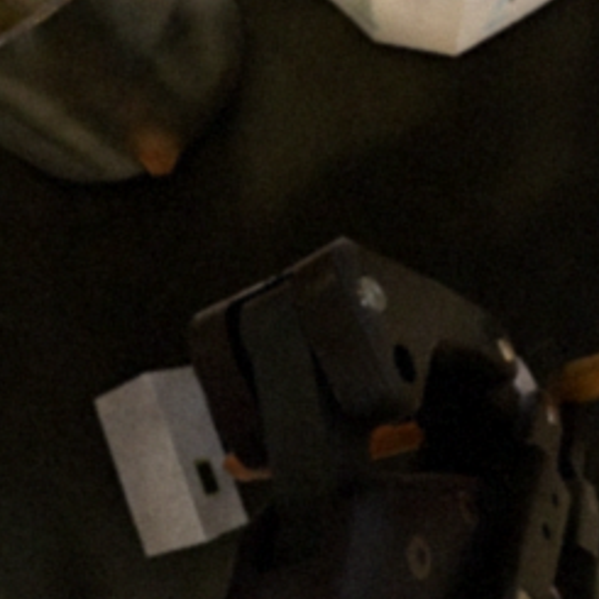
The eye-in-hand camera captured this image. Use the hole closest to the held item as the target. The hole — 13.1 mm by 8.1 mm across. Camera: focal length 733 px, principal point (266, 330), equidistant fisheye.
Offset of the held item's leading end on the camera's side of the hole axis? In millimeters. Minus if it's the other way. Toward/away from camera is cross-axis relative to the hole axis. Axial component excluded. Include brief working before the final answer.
Leading end at (230, 467), hole at (207, 477)
Gap along the axis ≈ 12.1 mm
Pushed straight in, it lands at (207, 475)
Its miss has a component of 0.3 px further from the camera
Scale that way ≈ 1.76 px/mm
Offset = 0.3 / 1.76 = 0.2 mm
Answer: -0.2
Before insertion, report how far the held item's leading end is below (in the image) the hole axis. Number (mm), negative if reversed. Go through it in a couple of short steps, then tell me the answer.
Leading end at (230, 467), hole at (207, 477)
Gap along the axis ≈ 12.1 mm
Pushed straight in, it lands at (207, 475)
Its miss has a component of 1.2 px toward the top of the picture
Scale that way ≈ 2.66 px/mm
Offset = 1.2 / 2.66 = 0.5 mm
Answer: -0.5
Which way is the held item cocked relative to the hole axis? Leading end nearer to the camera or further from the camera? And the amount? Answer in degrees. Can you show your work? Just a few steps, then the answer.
Leading end at (230, 467)
50 mm back along its center line: (329, 444)
If it were straight, that would be at (342, 426)
The difference has a component of 15.4 px nearer to the camera
At about 1.61 px/mm, that's 15.4 / 1.61 = 9.6 mm
Its rear end leans asin(9.6 / 50) = 11° that way, so its leading end points further from the camera
Answer: Further, 11°
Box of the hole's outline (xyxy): [196, 460, 218, 493]
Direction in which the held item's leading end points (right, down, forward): [-0.66, 0.28, 0.70]
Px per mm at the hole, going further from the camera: 1.8
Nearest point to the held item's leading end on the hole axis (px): (230, 468)
